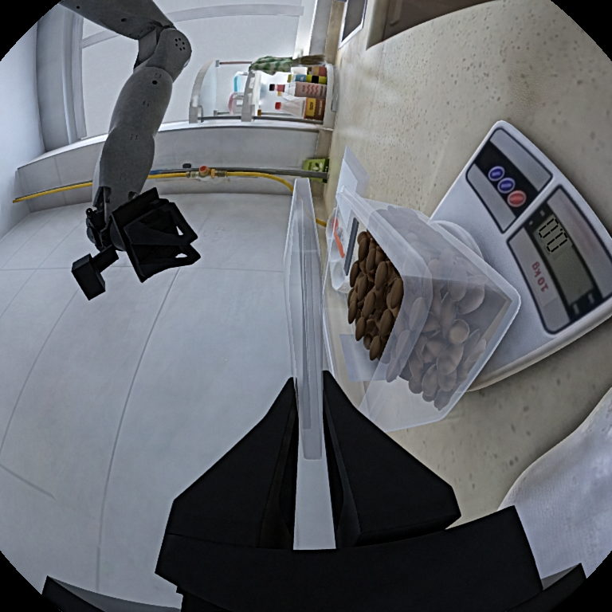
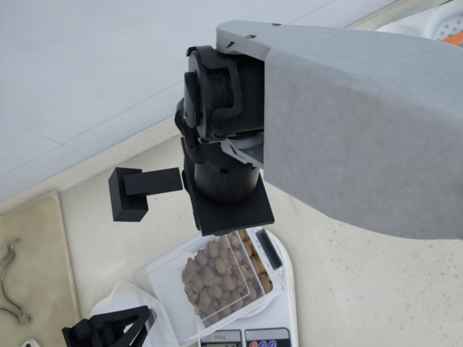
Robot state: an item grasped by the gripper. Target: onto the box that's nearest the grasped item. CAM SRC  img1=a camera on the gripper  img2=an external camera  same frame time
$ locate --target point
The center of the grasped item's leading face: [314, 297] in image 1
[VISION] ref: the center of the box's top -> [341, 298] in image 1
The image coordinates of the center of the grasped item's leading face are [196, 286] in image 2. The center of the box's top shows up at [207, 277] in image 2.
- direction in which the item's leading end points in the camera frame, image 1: [1.00, -0.04, -0.01]
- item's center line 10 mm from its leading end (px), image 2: [192, 284]
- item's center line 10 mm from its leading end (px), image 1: [298, 297]
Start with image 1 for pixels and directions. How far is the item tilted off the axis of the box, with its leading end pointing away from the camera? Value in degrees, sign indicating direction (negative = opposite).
-7
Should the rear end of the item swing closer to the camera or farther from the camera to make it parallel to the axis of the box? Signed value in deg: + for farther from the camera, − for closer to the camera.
-7
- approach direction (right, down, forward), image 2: [0.39, 0.23, 0.89]
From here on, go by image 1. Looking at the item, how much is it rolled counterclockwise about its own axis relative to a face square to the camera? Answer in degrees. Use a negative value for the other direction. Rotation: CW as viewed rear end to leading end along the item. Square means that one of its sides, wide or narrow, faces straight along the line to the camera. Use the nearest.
-34
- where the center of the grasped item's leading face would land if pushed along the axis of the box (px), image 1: [347, 298]
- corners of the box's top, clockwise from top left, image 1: [337, 188], [413, 284], [341, 447], [318, 303]
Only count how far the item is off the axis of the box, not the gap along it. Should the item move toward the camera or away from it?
away
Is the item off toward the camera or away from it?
toward
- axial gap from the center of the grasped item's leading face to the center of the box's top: 21.1 mm
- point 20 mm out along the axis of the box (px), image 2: [201, 276]
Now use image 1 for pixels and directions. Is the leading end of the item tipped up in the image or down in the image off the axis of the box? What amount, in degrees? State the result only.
up, 6 degrees
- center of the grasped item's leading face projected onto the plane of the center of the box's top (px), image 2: [203, 286]
